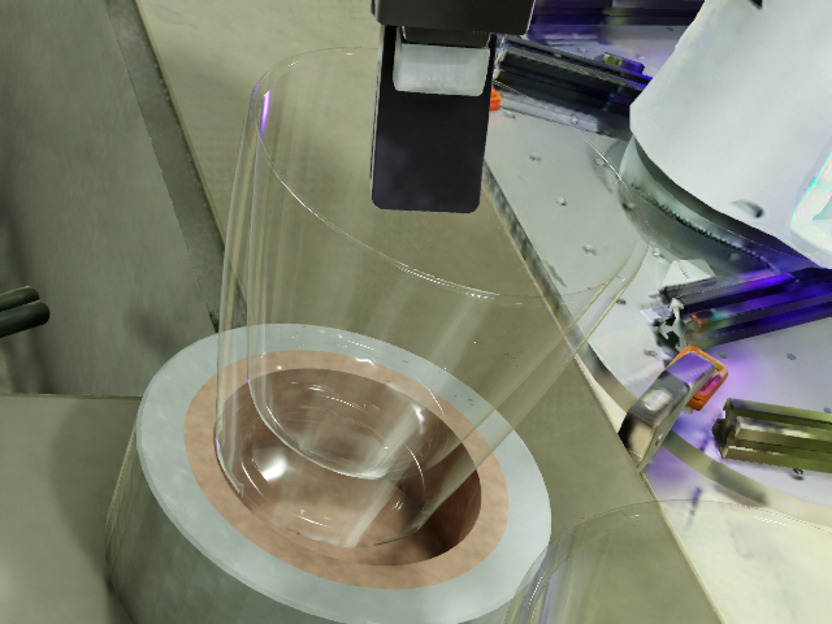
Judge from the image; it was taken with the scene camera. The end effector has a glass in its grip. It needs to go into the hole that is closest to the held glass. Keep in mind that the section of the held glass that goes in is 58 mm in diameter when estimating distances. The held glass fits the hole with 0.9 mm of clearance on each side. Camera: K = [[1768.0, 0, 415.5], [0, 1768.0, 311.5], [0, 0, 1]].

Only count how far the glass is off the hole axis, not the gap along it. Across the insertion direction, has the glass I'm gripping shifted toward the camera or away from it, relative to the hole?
It has shifted toward the camera.
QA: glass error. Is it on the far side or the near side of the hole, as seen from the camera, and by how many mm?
Near side, 18.1 mm
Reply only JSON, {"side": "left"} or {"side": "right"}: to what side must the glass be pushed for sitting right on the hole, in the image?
{"side": "right"}
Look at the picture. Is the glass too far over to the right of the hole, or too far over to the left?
left
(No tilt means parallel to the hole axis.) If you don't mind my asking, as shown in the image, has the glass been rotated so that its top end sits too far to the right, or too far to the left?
Its top end sits 2° too far to the right.
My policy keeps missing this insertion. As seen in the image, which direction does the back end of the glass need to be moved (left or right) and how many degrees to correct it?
Left, 2 degrees
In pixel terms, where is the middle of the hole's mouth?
x=349, y=461
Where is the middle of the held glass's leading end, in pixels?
x=324, y=466
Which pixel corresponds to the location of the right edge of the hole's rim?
x=479, y=512
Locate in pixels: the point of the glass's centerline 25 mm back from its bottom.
x=364, y=376
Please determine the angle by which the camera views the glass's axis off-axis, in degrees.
50
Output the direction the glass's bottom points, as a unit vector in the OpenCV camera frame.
[-0.34, 0.75, 0.56]
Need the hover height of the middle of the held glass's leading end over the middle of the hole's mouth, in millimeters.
11.5
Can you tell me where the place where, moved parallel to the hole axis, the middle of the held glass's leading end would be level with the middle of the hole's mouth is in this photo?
x=309, y=506
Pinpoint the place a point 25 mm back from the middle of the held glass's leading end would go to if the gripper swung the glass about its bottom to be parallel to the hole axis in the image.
x=360, y=374
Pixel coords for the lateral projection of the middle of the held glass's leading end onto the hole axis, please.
x=365, y=422
